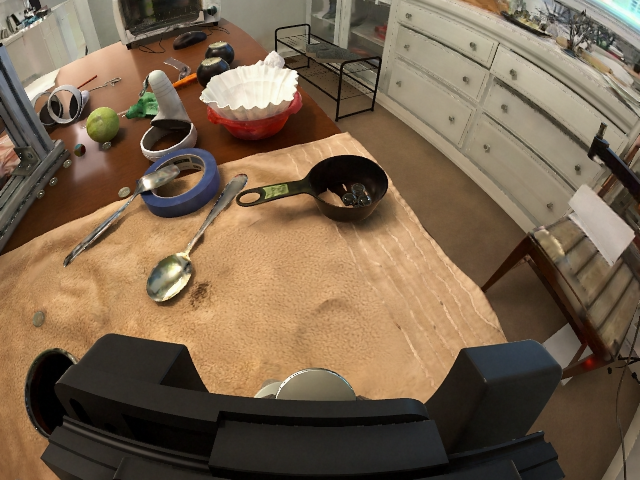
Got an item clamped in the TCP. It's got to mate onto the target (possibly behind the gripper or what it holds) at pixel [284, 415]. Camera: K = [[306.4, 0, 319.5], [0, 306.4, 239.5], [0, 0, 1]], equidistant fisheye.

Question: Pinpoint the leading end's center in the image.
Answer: (315, 407)

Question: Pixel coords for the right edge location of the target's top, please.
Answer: (320, 416)

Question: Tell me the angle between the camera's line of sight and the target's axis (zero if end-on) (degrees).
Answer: 5°

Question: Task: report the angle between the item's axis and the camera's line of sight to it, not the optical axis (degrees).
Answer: 6°

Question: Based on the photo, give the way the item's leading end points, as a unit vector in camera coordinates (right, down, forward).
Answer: [-0.02, 0.42, 0.91]

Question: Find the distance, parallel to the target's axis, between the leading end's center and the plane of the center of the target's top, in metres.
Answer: Hard to tell when looking along the axis: about 0.0000 to 0.0130 m. A side view would help.

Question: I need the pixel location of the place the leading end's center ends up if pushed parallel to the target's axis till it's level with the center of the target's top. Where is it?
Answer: (315, 408)

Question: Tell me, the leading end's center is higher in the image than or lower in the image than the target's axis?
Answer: Higher

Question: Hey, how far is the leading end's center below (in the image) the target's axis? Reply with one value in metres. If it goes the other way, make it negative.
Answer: -0.0044

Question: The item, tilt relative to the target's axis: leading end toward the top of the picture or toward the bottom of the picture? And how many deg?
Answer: Unclear from this view: probably between 30° up and 2° down. I'd look again from closer, or from another side.

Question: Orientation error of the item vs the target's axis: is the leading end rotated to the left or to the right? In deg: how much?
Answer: Can't tell exactly from this view: probably between 10° left and 22° right. A closer look or another angle would help.

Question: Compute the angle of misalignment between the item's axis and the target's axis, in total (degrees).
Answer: 10°
